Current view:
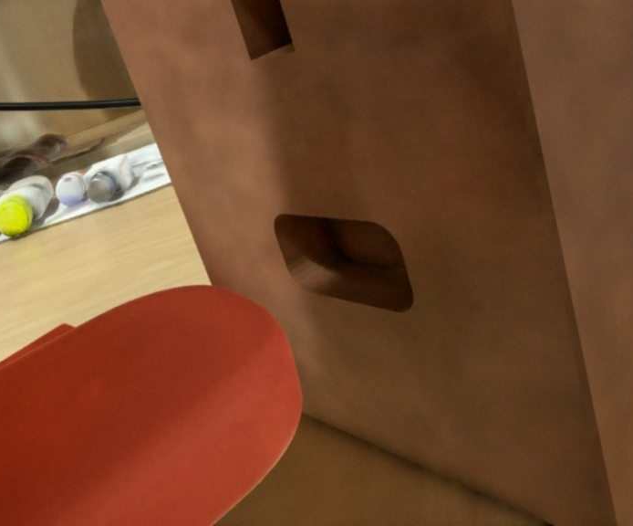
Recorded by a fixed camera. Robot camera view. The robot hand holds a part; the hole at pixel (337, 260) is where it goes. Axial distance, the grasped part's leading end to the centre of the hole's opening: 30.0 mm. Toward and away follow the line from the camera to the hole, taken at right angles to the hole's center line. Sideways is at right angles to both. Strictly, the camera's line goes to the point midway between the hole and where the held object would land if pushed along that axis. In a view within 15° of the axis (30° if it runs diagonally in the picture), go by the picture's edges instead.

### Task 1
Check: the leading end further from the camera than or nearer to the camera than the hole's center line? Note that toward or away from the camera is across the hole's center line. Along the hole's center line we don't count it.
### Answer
nearer
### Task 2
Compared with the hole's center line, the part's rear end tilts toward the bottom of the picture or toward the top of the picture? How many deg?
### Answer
0°
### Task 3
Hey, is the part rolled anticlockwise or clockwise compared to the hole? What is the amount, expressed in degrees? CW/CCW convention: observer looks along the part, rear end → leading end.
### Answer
clockwise, 11°
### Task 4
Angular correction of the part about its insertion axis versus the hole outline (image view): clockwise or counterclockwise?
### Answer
counterclockwise
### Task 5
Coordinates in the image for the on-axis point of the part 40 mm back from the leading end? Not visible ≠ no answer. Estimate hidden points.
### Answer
(19, 497)
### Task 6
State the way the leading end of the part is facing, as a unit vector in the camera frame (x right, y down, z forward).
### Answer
[0.78, -0.47, 0.42]
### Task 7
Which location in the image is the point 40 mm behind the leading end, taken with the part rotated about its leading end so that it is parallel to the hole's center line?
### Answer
(19, 496)
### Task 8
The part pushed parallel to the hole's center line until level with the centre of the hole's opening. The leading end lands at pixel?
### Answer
(396, 243)
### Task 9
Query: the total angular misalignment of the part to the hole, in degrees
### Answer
1°
